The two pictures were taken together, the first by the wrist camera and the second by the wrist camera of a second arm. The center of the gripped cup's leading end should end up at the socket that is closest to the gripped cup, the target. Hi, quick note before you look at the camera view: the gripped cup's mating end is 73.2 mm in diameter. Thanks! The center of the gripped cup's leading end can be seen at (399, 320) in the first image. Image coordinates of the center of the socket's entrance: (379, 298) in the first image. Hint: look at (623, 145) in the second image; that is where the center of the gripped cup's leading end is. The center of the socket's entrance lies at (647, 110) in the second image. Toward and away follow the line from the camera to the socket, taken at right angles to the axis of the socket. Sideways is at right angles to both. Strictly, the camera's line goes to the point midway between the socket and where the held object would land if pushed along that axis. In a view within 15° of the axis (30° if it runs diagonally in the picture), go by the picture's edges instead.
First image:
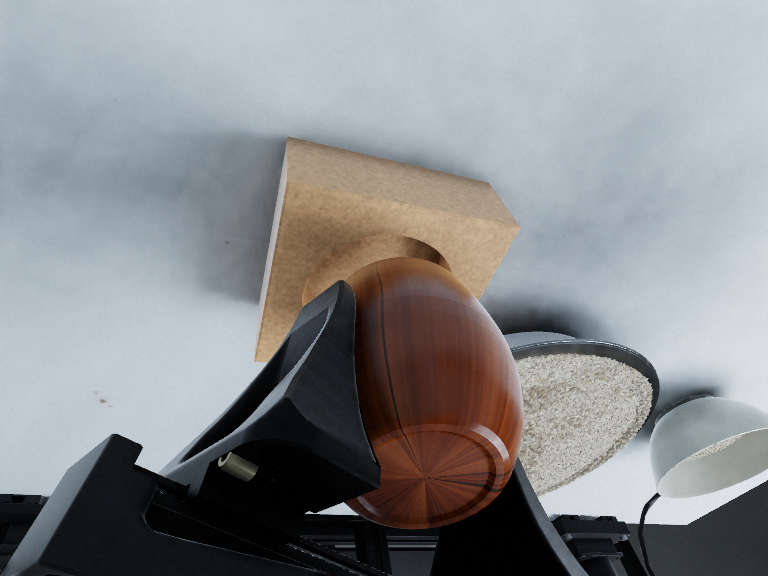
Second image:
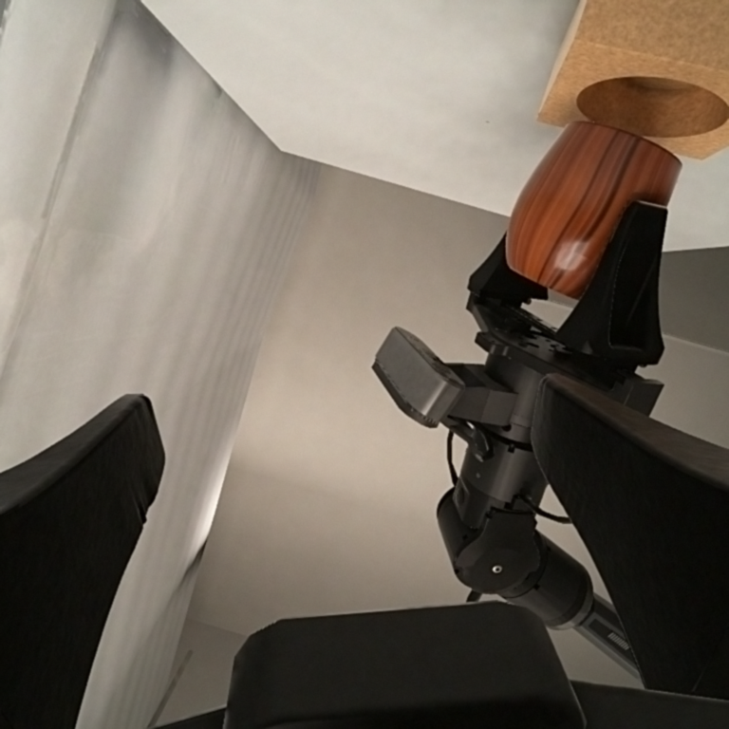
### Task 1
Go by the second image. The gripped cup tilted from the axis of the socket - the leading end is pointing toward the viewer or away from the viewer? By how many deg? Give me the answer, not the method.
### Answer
7 deg toward
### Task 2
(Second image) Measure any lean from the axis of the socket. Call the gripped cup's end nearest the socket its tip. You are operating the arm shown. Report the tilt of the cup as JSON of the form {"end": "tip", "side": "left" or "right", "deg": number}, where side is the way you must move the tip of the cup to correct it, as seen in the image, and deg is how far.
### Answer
{"end": "tip", "side": "left", "deg": 10}
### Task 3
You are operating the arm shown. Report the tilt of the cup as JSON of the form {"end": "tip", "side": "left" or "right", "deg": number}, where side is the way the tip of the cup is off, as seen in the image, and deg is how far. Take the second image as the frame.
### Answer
{"end": "tip", "side": "right", "deg": 10}
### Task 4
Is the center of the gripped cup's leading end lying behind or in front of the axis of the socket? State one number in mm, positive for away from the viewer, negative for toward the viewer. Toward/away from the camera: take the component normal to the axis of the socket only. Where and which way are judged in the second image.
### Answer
-5.4
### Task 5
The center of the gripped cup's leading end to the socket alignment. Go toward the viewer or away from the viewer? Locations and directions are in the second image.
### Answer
away
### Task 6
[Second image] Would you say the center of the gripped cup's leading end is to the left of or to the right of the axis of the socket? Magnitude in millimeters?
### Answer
5.7 mm left
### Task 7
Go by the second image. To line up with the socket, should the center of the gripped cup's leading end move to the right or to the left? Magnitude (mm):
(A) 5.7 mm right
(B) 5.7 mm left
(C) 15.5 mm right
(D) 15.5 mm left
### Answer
A
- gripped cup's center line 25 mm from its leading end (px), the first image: (405, 355)
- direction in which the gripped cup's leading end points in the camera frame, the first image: [-0.06, -0.50, 0.87]
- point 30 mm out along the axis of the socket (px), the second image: (626, 167)
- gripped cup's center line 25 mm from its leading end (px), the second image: (597, 190)
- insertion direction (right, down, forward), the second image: [0.27, -0.94, -0.19]
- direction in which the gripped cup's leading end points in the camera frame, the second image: [0.38, -0.85, -0.35]
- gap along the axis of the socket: 20.9 mm
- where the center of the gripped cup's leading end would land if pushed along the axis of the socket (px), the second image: (637, 104)
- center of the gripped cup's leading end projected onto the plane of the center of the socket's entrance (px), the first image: (391, 289)
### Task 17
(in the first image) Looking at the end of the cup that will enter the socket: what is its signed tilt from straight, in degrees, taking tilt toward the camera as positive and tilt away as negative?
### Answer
-12°
